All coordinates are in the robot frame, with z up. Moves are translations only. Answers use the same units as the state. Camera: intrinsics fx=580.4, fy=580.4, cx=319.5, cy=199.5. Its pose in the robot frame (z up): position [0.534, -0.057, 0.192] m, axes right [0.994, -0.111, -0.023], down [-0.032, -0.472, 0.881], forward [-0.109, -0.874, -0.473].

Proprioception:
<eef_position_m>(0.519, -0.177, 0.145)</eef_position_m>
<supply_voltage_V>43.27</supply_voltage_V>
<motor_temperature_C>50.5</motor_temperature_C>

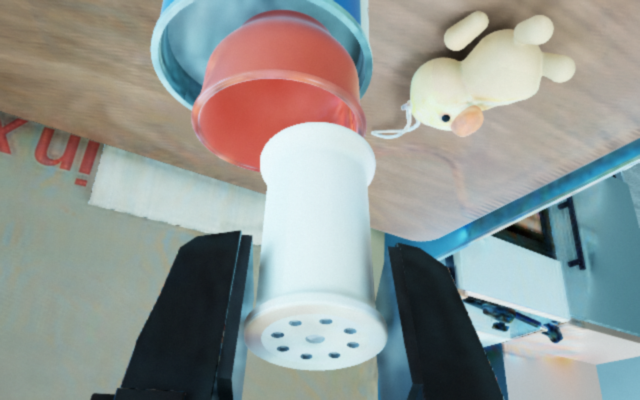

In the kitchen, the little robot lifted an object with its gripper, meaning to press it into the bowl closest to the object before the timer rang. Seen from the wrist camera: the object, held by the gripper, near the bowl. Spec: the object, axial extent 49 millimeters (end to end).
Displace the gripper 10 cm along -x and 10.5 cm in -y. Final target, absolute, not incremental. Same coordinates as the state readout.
(0.419, -0.282, 0.145)
